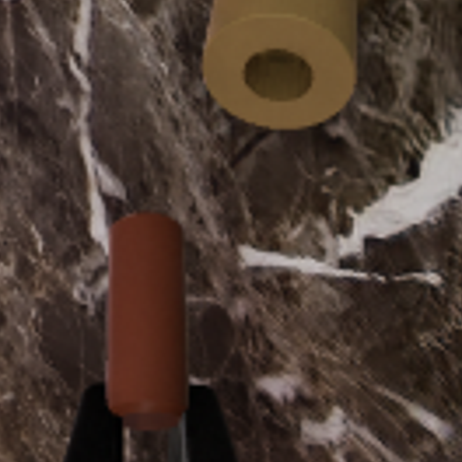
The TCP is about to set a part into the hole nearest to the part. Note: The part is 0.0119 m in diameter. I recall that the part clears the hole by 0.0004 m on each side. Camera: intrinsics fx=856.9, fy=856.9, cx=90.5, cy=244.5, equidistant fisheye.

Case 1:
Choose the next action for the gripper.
Swing the part's back end 12 deg left and 6 deg closer to the camera, pivoting on its leading end. Shift the part 17 mm right and 4 mm closer to the camera. Then push it straight in.
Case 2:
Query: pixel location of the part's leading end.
(146, 226)
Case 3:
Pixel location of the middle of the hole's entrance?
(278, 76)
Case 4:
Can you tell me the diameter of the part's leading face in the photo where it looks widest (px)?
75 px
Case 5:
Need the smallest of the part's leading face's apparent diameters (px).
37 px
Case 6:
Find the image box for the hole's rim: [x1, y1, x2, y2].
[242, 49, 313, 101]
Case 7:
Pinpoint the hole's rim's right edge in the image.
(313, 82)
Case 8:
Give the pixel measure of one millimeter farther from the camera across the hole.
4.0
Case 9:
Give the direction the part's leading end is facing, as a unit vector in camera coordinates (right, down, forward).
[0.02, -0.88, 0.47]
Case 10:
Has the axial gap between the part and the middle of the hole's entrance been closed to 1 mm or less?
no
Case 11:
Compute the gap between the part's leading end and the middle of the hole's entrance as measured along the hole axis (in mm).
35 mm
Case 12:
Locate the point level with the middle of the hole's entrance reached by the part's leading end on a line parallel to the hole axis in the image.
(181, 75)
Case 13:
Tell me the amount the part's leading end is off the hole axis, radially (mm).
18 mm
